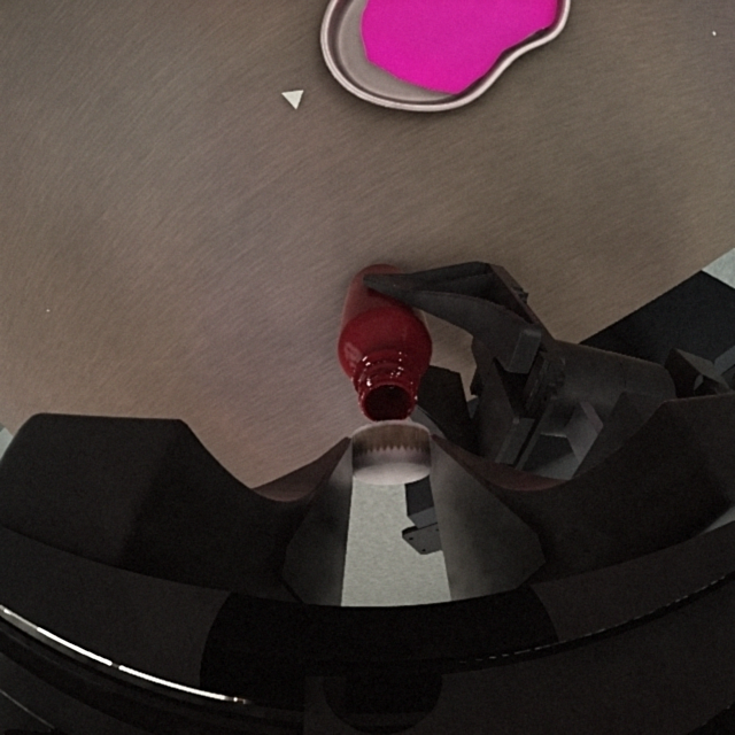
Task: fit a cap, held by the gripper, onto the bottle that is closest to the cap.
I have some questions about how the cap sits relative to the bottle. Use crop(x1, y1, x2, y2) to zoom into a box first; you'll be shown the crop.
crop(270, 320, 470, 520)
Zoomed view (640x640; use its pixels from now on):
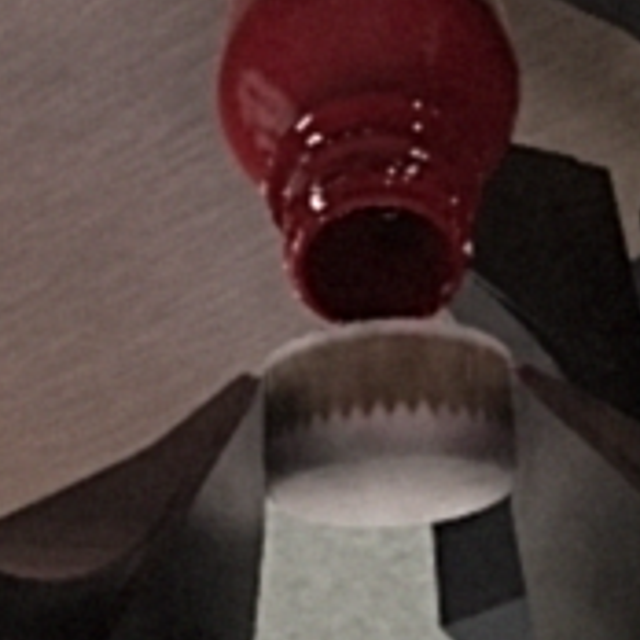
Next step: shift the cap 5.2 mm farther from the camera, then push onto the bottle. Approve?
No. Swing the cap's rear end 24° closer to the camera, pivoting on its leading end. Then make that move, and guide it straight on.
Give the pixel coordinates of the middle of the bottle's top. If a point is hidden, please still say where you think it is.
[379, 268]
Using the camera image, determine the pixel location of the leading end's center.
[385, 373]
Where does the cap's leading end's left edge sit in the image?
[258, 380]
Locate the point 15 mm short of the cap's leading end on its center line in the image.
[392, 493]
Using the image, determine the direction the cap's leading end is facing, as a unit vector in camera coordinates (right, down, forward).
[-0.03, -0.83, 0.56]
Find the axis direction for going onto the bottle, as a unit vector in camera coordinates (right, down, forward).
[0.01, -0.53, 0.85]
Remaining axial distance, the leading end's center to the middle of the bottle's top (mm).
27.3 mm
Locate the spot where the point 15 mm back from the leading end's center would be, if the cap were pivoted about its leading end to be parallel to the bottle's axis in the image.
[390, 465]
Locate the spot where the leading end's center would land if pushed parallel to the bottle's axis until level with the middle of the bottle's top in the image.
[378, 238]
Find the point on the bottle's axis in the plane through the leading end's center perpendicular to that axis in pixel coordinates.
[386, 404]
